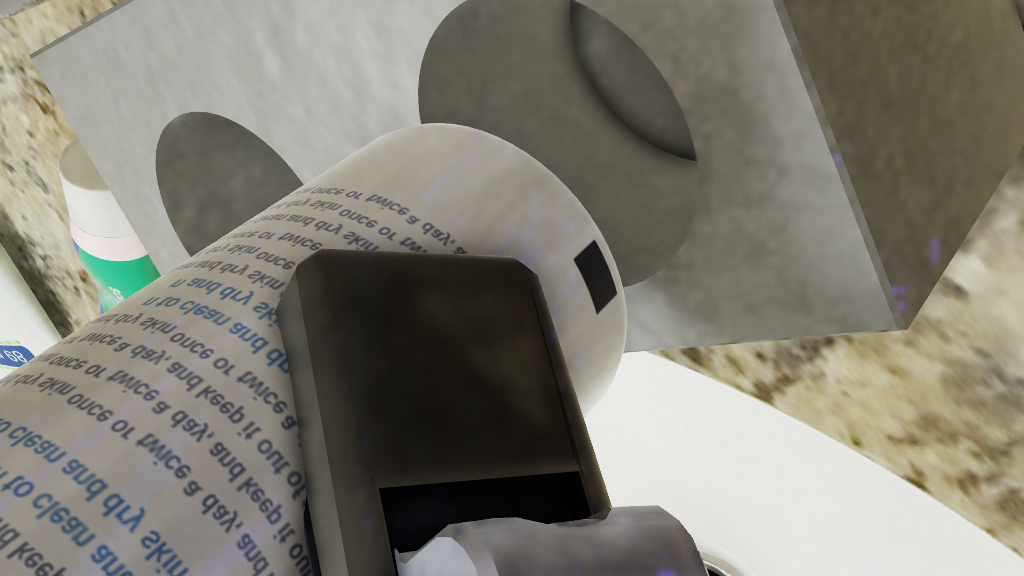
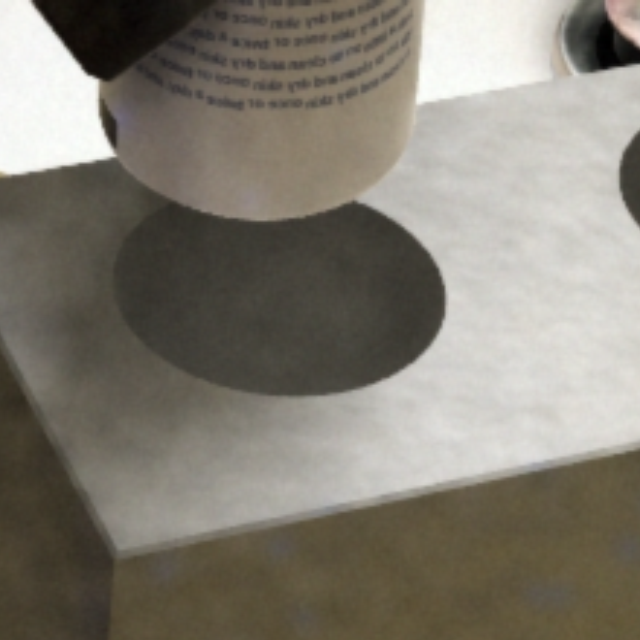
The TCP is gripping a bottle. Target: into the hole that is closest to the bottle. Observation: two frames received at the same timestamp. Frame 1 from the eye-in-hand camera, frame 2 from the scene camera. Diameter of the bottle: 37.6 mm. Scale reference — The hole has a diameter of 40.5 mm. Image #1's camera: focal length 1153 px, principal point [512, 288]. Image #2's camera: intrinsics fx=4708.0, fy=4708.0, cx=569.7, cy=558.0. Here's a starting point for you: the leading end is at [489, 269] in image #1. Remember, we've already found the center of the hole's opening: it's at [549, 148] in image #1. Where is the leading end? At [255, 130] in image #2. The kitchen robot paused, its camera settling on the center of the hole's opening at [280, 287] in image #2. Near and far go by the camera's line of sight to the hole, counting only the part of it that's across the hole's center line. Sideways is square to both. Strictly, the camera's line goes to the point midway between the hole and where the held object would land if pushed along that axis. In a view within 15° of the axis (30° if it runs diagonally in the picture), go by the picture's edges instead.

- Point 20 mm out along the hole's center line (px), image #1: [451, 226]
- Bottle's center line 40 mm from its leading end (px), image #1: [238, 485]
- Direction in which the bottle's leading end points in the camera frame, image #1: [0.54, -0.48, 0.69]
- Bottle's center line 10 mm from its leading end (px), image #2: [259, 65]
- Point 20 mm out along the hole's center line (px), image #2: [293, 156]
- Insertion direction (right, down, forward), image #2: [-0.12, 0.74, 0.67]
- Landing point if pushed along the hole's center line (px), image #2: [243, 261]
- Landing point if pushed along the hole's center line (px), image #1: [583, 187]

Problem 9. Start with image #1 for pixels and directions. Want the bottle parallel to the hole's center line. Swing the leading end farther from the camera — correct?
No

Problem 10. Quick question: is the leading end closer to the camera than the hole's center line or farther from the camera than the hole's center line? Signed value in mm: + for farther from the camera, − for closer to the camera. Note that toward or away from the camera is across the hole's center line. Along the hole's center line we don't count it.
0

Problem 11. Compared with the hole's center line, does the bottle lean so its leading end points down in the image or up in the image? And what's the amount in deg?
0°

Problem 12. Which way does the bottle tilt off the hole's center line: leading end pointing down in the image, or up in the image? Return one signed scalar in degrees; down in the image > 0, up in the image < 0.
0

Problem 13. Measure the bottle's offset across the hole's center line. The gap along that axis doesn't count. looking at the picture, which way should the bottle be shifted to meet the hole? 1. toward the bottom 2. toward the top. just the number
2

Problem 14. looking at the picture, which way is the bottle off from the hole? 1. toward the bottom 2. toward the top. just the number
1

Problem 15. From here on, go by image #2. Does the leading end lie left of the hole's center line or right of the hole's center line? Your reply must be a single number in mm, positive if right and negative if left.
-5

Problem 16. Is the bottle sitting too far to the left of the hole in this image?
Yes
